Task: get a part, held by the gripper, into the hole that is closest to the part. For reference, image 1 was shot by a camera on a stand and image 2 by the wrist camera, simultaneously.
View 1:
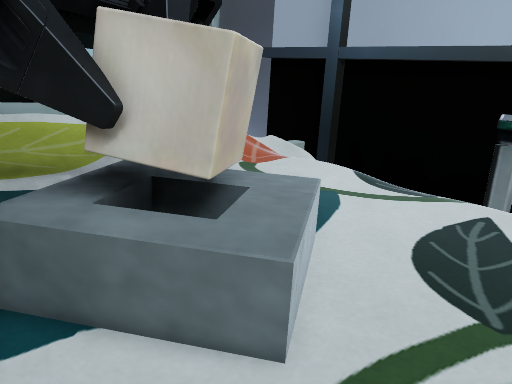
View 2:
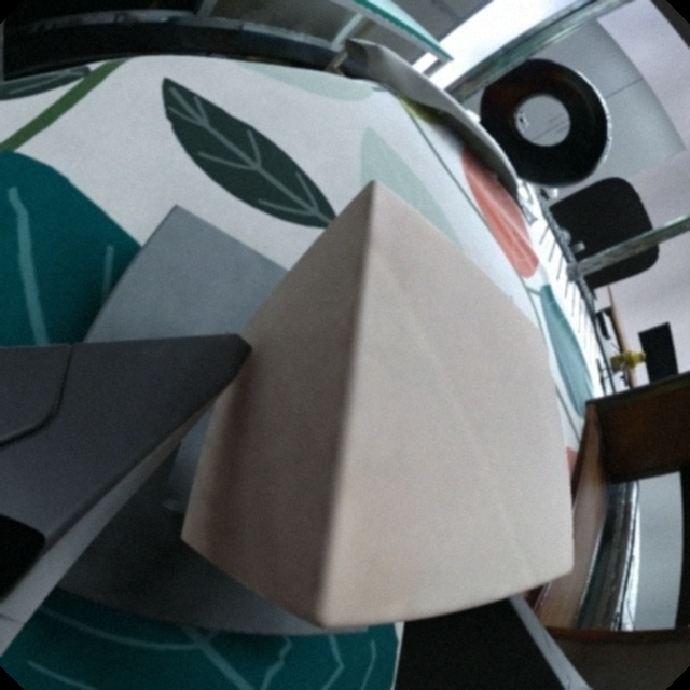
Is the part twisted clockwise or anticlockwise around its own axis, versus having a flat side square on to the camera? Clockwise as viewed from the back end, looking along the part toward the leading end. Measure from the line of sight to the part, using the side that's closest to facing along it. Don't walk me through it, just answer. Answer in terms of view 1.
Clockwise
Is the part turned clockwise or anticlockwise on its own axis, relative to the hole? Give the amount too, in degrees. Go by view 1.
Anticlockwise, 1°
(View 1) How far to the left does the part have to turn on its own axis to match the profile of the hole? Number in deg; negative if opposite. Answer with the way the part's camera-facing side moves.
1
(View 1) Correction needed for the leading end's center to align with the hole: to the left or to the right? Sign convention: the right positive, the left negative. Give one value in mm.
3.2
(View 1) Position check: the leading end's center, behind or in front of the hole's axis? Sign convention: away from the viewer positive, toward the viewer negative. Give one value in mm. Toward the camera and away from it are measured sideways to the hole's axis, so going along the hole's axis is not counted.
-0.5
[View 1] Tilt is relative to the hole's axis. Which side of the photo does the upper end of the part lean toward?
The right.
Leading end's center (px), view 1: [171, 156]
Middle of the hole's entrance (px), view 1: [178, 194]
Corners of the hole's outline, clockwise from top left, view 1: [91, 203], [150, 175], [250, 187], [218, 219]
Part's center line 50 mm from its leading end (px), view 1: [189, 30]
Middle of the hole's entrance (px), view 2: [273, 448]
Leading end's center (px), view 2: [305, 460]
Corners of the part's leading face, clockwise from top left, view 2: [239, 331], [388, 399], [373, 569], [179, 542]
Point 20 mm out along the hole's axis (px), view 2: [309, 447]
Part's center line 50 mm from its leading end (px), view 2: [502, 401]
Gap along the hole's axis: 16.7 mm
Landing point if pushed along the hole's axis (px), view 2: [276, 459]
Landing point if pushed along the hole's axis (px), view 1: [171, 194]
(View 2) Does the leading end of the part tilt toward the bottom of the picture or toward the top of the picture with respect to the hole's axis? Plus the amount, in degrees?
Down, 7°
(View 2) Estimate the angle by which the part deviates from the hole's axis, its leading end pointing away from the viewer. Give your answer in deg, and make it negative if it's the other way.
0
